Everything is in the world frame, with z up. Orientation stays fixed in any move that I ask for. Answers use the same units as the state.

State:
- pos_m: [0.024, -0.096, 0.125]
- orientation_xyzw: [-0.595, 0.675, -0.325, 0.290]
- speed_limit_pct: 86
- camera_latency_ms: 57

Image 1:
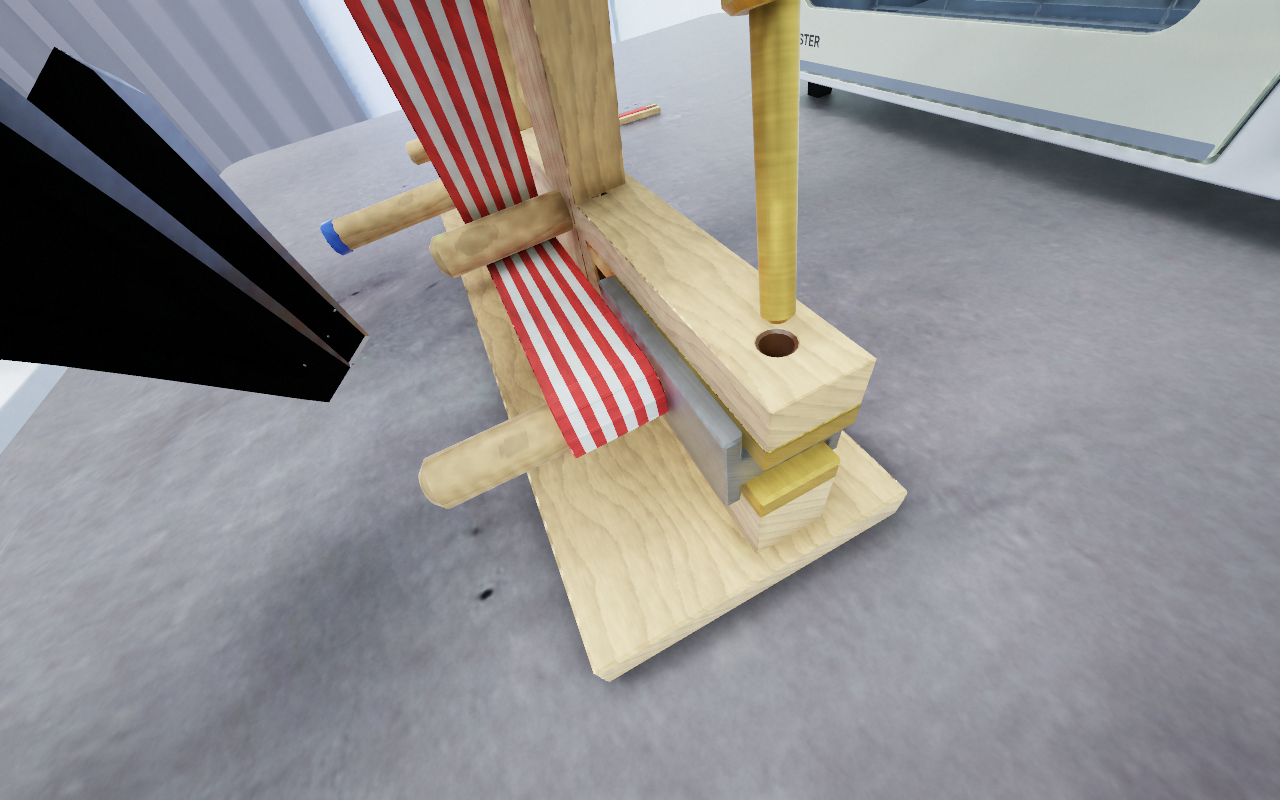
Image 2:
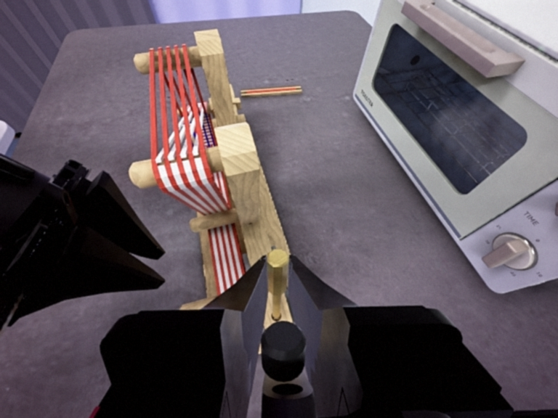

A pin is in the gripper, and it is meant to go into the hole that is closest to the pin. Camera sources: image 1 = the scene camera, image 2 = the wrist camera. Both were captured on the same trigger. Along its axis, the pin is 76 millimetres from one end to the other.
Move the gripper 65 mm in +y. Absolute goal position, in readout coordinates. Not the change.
[0.024, -0.031, 0.125]
